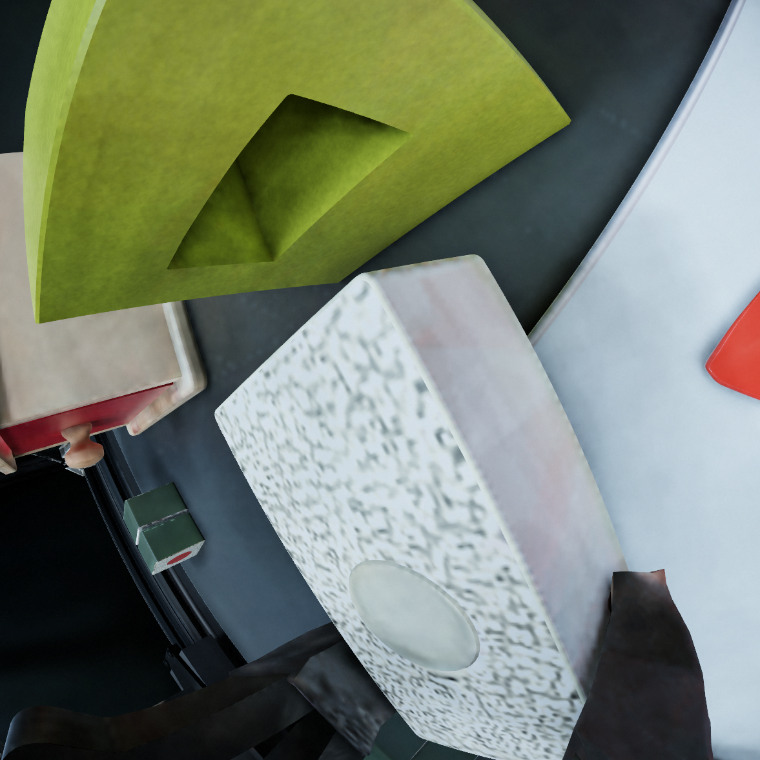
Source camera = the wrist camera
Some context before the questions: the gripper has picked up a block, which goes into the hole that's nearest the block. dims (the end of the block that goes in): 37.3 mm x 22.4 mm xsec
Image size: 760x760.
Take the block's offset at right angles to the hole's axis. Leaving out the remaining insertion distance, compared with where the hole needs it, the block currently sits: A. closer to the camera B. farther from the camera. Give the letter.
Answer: A
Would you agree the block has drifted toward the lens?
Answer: Yes
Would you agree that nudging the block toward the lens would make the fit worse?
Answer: Yes
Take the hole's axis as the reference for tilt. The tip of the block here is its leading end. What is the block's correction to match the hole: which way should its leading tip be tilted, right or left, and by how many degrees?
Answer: Right, 7 degrees
